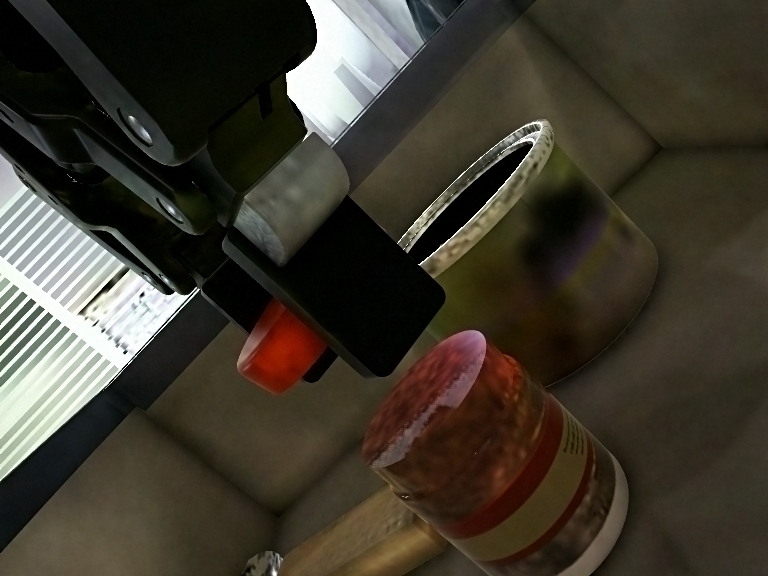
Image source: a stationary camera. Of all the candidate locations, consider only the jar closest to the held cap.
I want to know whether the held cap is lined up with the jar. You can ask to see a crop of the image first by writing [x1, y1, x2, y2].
[250, 146, 680, 576]
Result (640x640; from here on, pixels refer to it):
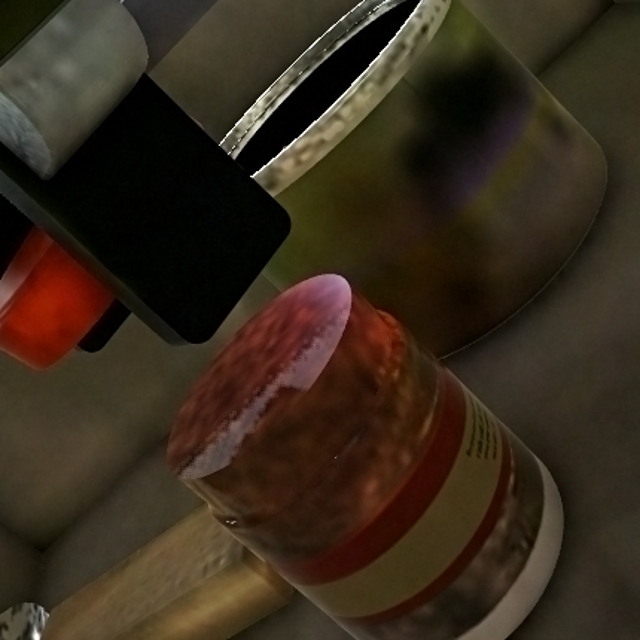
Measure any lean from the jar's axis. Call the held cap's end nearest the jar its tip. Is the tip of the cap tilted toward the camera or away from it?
away
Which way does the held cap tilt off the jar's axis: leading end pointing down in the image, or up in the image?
Up
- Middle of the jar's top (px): [254, 370]
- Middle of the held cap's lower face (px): [118, 244]
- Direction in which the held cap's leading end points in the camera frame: [0.80, 0.55, 0.24]
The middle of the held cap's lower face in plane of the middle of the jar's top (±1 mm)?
No
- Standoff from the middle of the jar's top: 0.0292 m
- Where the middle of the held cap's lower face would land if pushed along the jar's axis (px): [255, 368]
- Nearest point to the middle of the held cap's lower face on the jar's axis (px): [117, 245]
